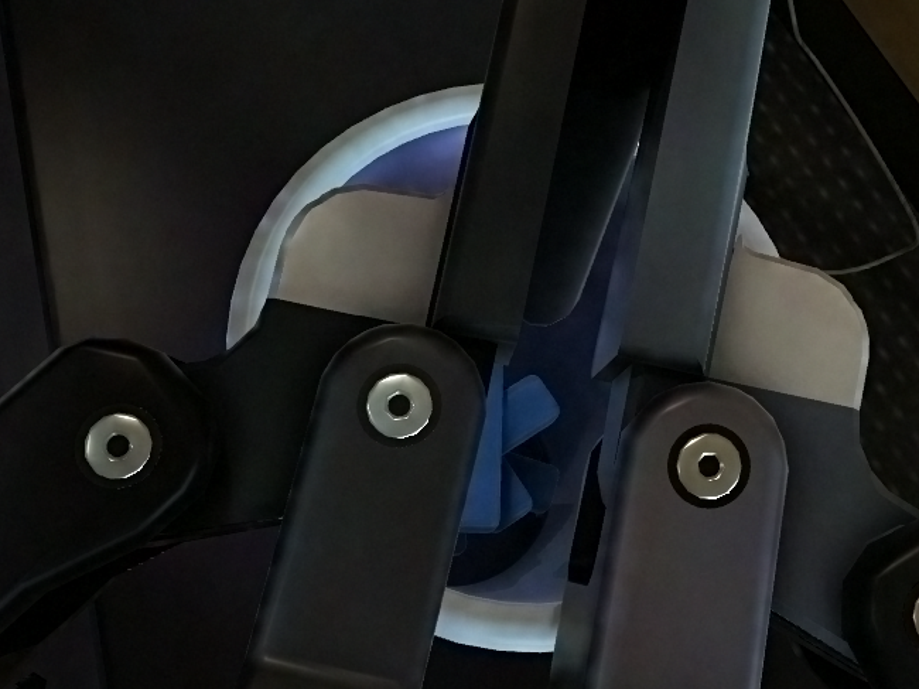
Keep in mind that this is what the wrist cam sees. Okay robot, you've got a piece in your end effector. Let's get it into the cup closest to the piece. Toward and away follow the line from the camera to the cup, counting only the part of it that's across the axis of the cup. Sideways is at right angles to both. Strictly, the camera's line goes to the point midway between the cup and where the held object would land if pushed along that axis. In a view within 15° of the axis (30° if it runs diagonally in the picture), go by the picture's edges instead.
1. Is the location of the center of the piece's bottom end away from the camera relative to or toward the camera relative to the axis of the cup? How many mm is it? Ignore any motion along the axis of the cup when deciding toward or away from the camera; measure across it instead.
3.4 mm away
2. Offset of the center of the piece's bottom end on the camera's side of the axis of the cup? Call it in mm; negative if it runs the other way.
-3.4
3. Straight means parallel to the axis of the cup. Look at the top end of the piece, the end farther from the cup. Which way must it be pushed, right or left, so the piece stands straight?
Right
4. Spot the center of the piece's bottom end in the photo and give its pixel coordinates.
(539, 297)
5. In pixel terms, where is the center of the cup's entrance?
(533, 338)
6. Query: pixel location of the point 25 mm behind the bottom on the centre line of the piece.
(560, 227)
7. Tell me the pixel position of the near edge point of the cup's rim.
(398, 575)
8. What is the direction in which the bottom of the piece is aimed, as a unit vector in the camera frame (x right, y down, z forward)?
[-0.10, 0.38, 0.92]
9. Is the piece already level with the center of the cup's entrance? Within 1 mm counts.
No
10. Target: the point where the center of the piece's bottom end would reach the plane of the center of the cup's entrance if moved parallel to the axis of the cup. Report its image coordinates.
(531, 313)
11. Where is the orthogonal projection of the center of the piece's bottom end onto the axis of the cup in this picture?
(541, 323)
